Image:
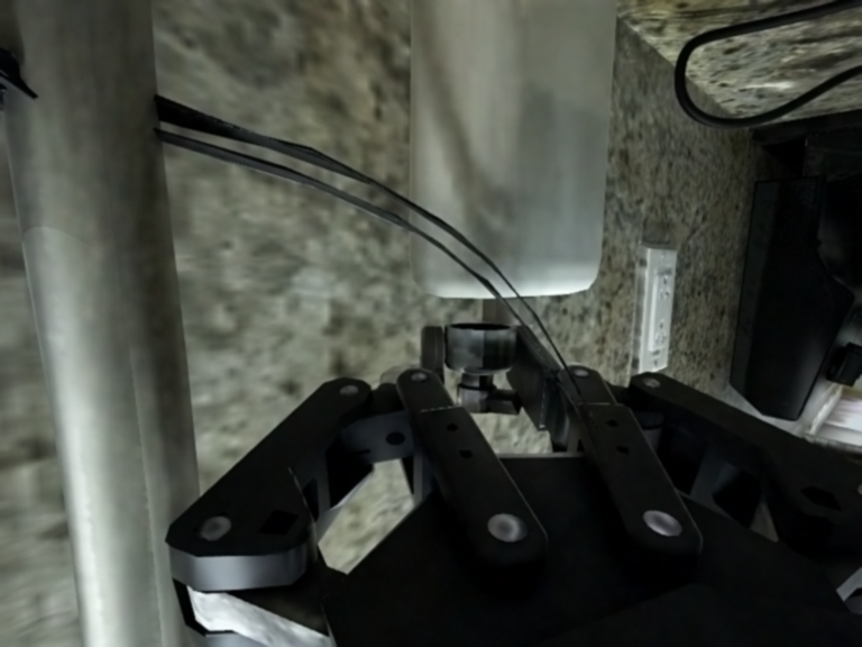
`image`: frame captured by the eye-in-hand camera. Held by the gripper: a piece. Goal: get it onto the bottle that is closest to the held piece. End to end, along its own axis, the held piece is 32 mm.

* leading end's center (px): [480, 324]
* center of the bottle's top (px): [509, 321]
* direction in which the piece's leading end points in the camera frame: [0.04, -0.99, -0.13]
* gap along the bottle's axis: 0.13 cm
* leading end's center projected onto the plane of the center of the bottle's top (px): [480, 321]
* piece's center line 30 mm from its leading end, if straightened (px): [477, 407]
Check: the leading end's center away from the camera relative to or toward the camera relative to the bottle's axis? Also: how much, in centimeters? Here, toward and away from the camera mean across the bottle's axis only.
Can't tell exactly from this view: somewhere between 1.30 cm toward and 0.00 cm. A closer look or another angle would help.
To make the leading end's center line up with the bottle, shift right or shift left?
right
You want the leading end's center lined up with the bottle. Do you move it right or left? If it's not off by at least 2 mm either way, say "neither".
right
